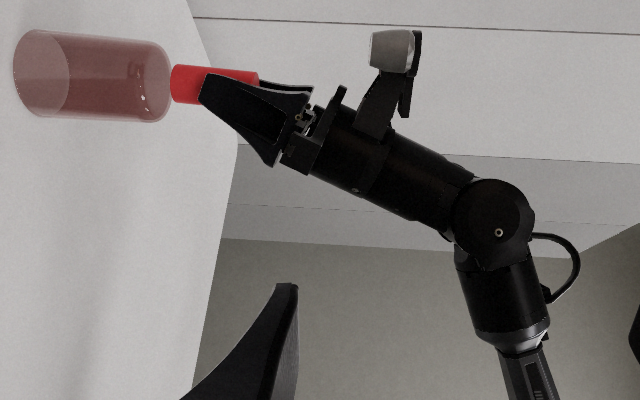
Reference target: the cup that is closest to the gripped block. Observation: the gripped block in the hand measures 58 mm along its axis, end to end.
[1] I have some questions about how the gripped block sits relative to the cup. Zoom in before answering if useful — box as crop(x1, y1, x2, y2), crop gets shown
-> crop(80, 0, 230, 150)
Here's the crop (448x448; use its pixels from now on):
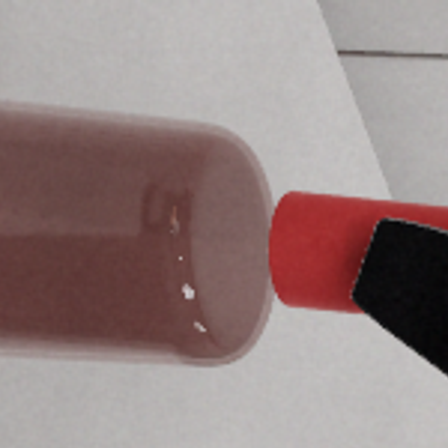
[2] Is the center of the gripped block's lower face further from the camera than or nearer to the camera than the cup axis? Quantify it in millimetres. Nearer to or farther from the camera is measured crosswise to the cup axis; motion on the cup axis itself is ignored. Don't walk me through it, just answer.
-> nearer, 11.4 mm
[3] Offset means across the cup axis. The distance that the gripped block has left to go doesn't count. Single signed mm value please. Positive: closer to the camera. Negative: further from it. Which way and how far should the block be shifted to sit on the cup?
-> -11.4
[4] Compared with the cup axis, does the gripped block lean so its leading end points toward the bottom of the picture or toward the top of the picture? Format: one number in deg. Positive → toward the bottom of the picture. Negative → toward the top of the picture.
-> -1
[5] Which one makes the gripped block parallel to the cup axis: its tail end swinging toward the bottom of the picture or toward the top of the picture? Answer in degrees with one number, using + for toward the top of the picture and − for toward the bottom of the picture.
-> 1
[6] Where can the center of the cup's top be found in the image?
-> (239, 249)
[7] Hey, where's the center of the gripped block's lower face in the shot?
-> (289, 249)
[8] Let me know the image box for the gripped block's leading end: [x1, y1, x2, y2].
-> [267, 190, 310, 306]
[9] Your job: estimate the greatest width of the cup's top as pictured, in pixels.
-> 222 px
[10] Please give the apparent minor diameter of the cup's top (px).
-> 90 px
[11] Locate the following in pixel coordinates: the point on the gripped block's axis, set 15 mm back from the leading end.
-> (349, 255)
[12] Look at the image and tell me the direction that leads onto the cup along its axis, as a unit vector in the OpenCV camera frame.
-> [-0.99, -0.09, 0.06]
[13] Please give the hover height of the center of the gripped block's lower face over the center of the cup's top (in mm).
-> 17.6 mm
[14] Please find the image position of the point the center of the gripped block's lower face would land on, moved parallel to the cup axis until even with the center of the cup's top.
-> (219, 243)
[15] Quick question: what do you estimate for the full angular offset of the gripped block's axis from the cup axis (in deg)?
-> 1 degree
